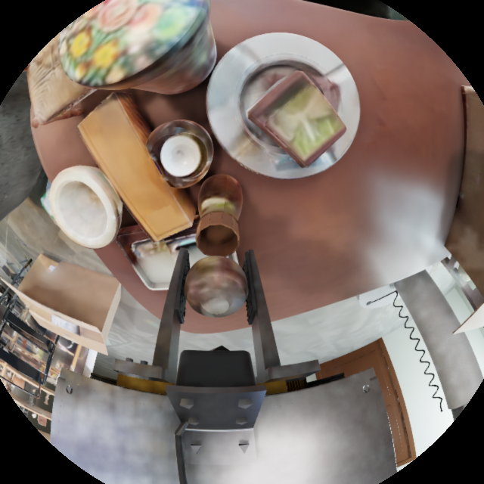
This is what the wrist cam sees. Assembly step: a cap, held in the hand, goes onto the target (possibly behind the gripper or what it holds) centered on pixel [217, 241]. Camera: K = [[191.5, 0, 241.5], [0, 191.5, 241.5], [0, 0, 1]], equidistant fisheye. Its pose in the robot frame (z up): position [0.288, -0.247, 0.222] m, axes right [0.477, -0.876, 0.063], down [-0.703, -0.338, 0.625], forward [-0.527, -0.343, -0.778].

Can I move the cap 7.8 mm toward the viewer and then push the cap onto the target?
No. Tilt the cap's back end 11° away from the viewer, pivoting on its leading end. Then make that move, and push it straight on.

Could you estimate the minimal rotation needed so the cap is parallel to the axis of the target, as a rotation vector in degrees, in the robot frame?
[3, -11, 0]

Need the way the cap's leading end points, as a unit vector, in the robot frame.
[-0.19, -0.05, -0.98]

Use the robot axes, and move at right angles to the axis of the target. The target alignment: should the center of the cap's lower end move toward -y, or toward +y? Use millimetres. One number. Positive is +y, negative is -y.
3.2

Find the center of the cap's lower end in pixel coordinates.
[216, 279]

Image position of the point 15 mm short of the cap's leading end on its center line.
[216, 293]

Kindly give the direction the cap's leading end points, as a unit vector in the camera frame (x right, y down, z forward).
[-0.10, -0.46, 0.88]

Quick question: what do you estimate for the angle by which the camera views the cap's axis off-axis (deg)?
39

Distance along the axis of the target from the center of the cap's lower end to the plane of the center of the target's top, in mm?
33.5 mm

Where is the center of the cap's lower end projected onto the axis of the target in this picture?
[216, 272]

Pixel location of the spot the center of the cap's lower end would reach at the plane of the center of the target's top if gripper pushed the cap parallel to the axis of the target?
[217, 249]

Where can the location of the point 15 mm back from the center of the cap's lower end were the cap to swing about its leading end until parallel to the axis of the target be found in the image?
[215, 296]
